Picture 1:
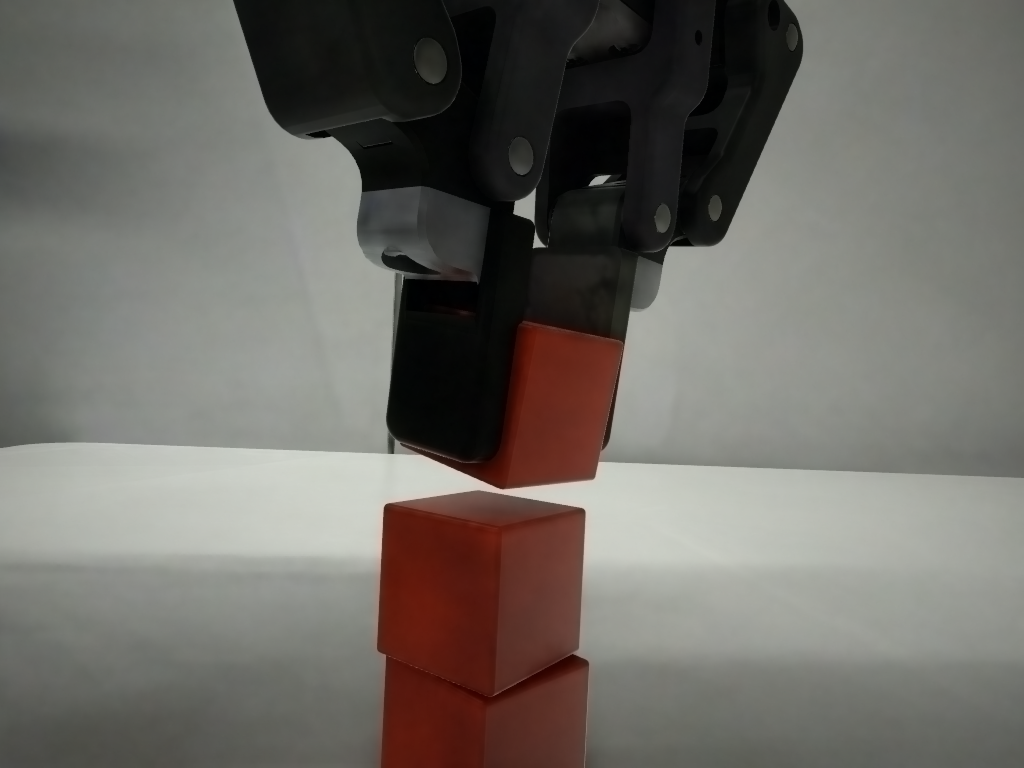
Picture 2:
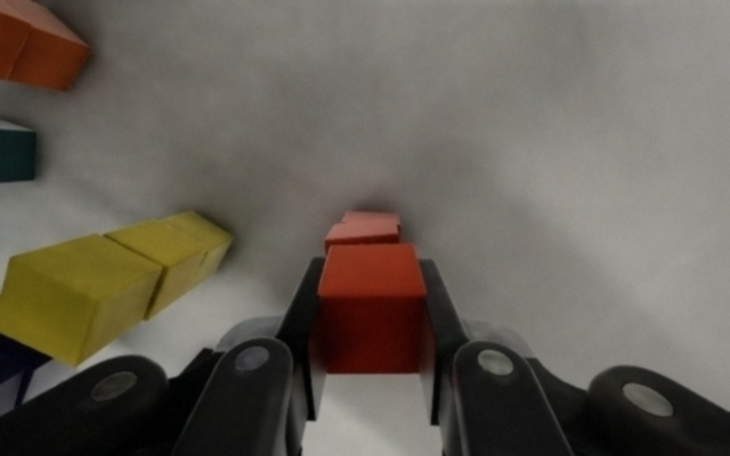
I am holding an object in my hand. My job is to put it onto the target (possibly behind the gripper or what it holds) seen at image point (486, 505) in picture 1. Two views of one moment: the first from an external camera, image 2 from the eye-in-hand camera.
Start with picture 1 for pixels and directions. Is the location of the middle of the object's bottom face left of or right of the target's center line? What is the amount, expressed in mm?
1.6 mm right
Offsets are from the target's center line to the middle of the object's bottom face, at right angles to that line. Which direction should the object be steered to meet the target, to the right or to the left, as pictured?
It should be steered to the left.
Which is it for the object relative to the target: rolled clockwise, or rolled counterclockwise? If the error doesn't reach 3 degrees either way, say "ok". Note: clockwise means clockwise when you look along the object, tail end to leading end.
Clockwise
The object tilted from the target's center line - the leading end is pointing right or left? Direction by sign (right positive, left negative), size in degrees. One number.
-8
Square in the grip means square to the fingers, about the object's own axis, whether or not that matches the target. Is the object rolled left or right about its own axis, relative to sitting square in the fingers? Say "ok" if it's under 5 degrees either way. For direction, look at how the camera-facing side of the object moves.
ok
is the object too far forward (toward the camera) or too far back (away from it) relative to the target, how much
too far back, 2.5 mm
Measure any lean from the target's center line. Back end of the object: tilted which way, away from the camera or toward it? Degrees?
Toward the camera, 6°
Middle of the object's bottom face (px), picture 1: [497, 463]
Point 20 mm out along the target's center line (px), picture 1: [492, 390]
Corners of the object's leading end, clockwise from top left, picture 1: [396, 445], [494, 443], [596, 481], [501, 491]
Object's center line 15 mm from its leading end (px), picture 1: [514, 381]
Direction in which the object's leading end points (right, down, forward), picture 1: [-0.19, 0.98, 0.11]
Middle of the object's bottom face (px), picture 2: [372, 279]
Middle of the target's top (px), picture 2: [364, 272]
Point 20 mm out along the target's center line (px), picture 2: [361, 299]
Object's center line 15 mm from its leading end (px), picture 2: [372, 309]
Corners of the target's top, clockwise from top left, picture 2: [323, 239], [399, 233], [404, 303], [332, 308]
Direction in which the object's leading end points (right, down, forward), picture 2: [0.03, -0.41, 0.91]
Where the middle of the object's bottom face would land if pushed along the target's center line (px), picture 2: [373, 270]
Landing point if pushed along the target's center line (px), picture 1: [495, 503]
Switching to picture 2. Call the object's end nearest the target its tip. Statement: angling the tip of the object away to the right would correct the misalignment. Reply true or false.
true
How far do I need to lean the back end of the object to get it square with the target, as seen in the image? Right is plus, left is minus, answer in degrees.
-2°
